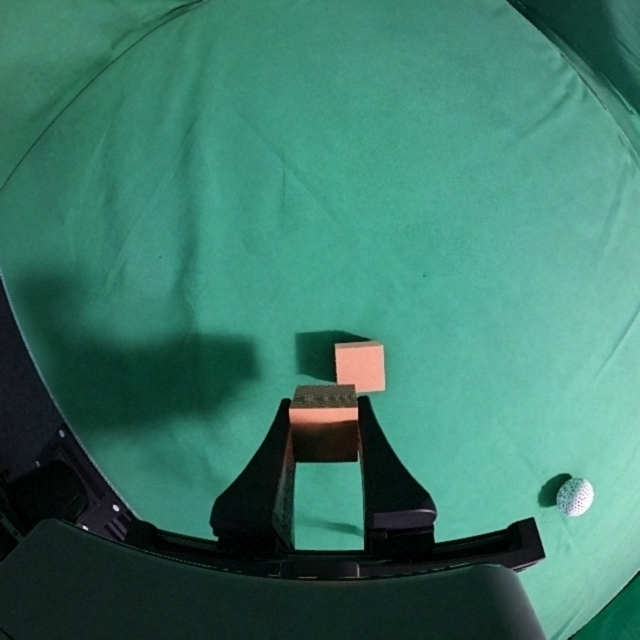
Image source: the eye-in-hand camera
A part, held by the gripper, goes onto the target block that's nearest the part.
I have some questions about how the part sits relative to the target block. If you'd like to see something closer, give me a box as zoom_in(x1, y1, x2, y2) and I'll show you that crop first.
zoom_in(250, 300, 440, 490)
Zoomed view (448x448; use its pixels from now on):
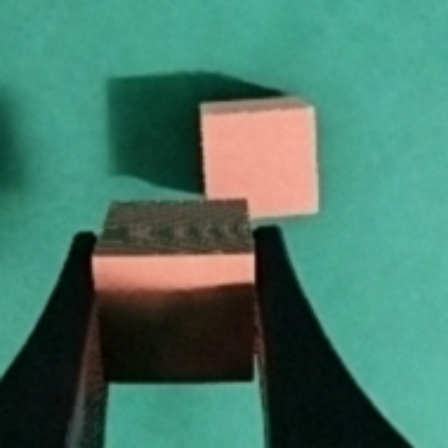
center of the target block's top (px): (260,165)
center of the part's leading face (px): (181,258)
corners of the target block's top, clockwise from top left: (199,114), (314,106), (318,213), (206,222)
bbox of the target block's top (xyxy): [199, 106, 318, 222]
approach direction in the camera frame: [0.04, -0.03, 1.00]
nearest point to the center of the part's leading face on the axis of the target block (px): (273,193)
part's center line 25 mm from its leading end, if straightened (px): (178,298)
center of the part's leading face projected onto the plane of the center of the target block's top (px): (183,221)
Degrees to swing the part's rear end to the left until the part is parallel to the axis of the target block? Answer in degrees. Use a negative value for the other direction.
-1
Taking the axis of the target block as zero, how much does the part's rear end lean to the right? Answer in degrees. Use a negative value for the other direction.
-1
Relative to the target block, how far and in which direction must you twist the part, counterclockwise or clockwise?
Twist it 2° counterclockwise.
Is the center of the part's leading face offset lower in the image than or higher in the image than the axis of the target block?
lower
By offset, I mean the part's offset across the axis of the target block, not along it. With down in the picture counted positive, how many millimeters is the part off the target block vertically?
15.6 mm
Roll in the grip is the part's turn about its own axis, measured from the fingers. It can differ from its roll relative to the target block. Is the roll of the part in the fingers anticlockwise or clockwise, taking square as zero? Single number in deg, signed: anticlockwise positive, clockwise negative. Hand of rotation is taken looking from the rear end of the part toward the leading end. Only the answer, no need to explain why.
-1
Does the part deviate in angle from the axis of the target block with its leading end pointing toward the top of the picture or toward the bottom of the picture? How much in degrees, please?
up, 7 degrees
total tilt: 7 degrees
